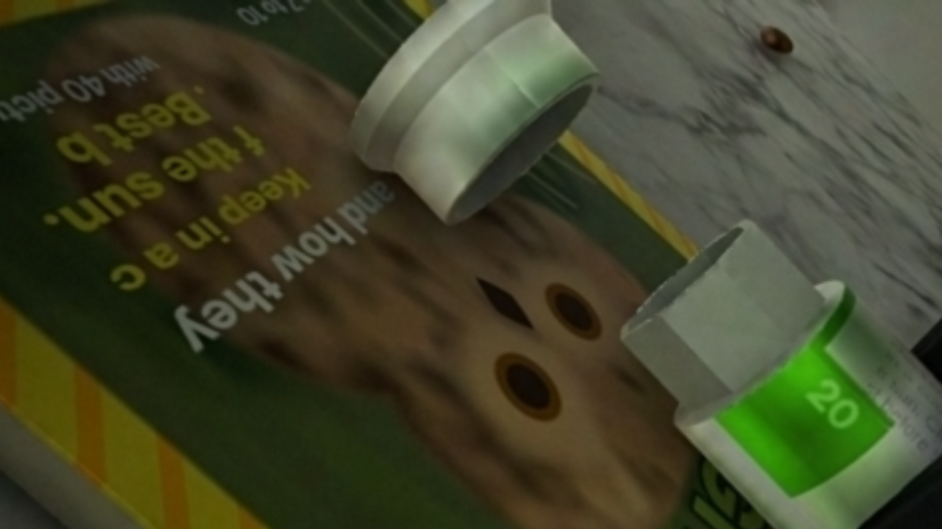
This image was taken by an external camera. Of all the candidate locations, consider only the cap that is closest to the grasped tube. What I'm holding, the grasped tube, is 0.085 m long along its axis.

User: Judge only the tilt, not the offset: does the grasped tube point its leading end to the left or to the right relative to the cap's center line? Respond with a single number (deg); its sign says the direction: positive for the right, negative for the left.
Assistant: -1

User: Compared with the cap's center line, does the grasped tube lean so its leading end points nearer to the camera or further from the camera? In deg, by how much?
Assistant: nearer, 4°

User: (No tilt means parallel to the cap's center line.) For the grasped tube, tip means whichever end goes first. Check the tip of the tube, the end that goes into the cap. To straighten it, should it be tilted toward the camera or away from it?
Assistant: Away from it
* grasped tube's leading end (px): (683, 278)
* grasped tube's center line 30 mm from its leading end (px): (836, 439)
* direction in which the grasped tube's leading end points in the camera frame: [-0.69, -0.72, -0.01]
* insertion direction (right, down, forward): [-0.67, -0.74, 0.05]
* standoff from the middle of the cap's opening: 27.3 mm
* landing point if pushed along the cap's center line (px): (546, 129)
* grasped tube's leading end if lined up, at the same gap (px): (657, 300)
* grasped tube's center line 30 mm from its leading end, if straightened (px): (837, 445)
